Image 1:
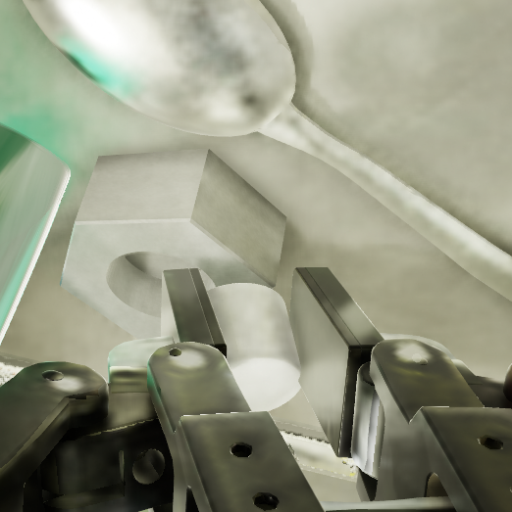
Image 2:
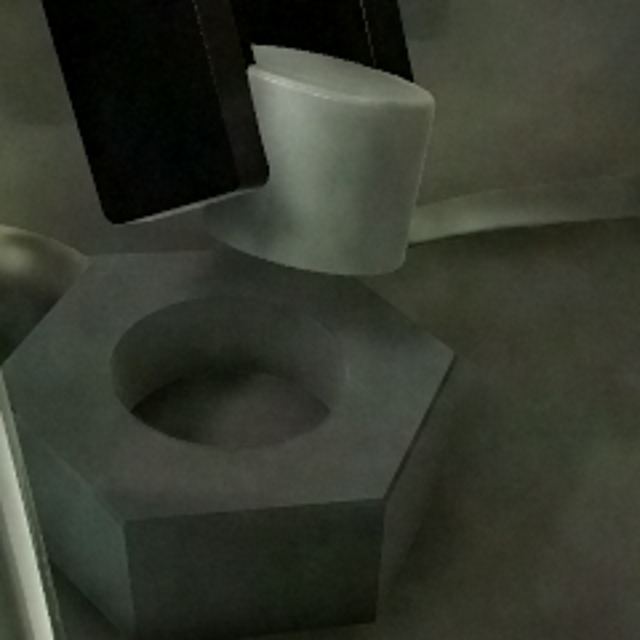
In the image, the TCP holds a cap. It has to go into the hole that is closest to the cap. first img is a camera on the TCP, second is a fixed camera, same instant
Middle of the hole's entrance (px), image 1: (161, 287)
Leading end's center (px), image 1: (231, 316)
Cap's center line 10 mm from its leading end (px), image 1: (240, 355)
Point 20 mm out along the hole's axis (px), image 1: (140, 363)
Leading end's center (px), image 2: (303, 239)
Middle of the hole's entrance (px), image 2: (230, 366)
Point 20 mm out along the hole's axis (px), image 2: (225, 203)
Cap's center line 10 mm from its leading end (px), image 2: (318, 149)
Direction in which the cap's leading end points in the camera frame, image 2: [-0.22, 0.83, 0.50]
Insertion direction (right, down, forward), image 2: [-0.10, 0.64, 0.76]
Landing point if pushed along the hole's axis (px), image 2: (302, 286)
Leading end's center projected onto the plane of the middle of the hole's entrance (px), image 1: (236, 292)
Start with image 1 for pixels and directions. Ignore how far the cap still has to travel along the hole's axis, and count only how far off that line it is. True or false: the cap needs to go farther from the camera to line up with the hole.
True
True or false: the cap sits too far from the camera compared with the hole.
False
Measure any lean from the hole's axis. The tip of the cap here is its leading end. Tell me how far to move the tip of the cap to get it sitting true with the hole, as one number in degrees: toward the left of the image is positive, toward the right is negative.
-19°
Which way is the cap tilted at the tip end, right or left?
Left
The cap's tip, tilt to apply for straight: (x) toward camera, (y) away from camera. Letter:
x
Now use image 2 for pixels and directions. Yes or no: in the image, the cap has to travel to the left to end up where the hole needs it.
Yes
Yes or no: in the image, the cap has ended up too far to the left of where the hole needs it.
No
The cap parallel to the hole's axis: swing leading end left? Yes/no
No
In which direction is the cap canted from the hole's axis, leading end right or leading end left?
Left
